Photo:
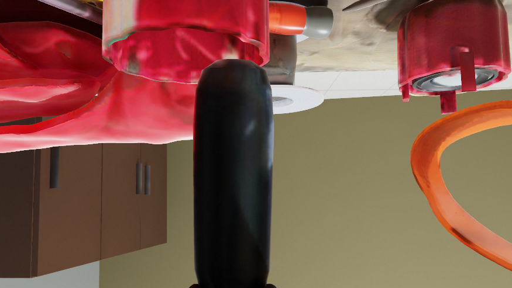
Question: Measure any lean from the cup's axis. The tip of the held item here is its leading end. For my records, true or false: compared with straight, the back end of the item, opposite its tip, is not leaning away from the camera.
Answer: False

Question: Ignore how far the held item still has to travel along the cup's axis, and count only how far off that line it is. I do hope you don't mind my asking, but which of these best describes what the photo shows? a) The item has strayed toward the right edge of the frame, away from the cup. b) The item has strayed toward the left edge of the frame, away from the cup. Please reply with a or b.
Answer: a

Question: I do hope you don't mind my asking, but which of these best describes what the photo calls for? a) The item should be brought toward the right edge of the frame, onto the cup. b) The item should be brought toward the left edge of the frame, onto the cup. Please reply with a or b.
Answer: b

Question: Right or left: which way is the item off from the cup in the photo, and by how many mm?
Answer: Right, 13 mm

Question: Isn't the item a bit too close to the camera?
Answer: Yes
